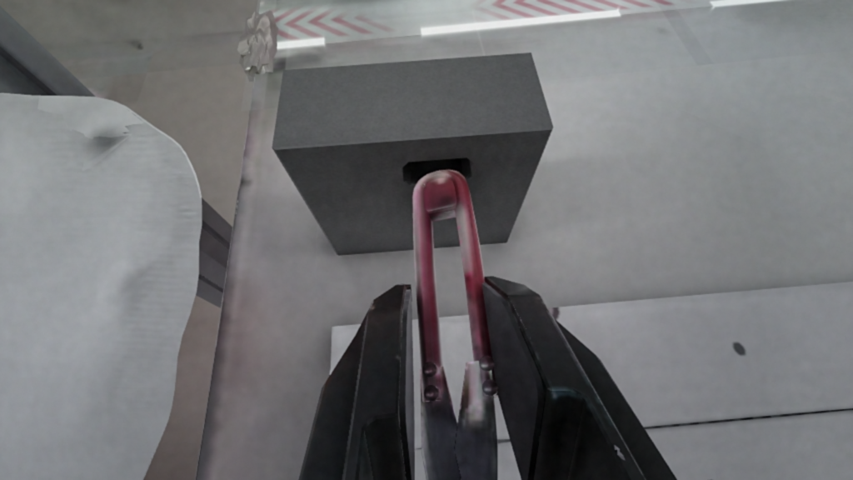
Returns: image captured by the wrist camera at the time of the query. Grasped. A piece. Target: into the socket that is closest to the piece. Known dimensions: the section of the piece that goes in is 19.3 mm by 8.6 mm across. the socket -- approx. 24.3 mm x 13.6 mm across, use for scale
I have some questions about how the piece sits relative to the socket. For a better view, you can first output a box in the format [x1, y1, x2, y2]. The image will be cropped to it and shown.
[310, 80, 550, 320]
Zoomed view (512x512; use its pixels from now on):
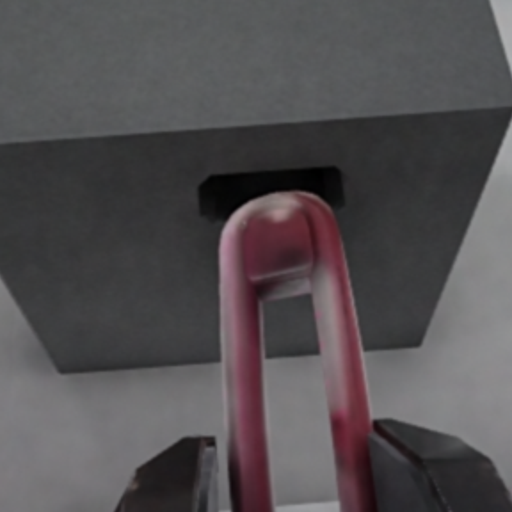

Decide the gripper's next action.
Turn the piece 13 degrees clockwise, as seen from its tail end. Then guide it straight in.

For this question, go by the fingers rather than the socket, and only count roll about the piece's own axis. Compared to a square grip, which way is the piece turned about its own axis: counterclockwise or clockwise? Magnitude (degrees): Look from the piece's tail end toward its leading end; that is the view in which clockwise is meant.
Counterclockwise, 13 degrees

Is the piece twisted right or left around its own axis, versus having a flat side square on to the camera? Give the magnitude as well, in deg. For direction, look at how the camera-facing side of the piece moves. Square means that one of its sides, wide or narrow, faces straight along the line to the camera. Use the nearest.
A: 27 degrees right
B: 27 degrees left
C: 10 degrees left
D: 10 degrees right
C

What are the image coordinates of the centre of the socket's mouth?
(272, 197)

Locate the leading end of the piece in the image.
(277, 202)

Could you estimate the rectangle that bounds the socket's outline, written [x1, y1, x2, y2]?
[195, 165, 348, 225]

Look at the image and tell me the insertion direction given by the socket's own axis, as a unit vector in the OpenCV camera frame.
[-0.07, -0.89, 0.44]

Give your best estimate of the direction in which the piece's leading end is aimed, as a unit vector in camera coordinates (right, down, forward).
[-0.06, -0.89, 0.46]

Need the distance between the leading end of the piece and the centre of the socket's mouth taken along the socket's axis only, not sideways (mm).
1.2 mm

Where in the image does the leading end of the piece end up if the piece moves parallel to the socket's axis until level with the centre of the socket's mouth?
(276, 195)

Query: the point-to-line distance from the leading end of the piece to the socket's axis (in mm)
0.7 mm
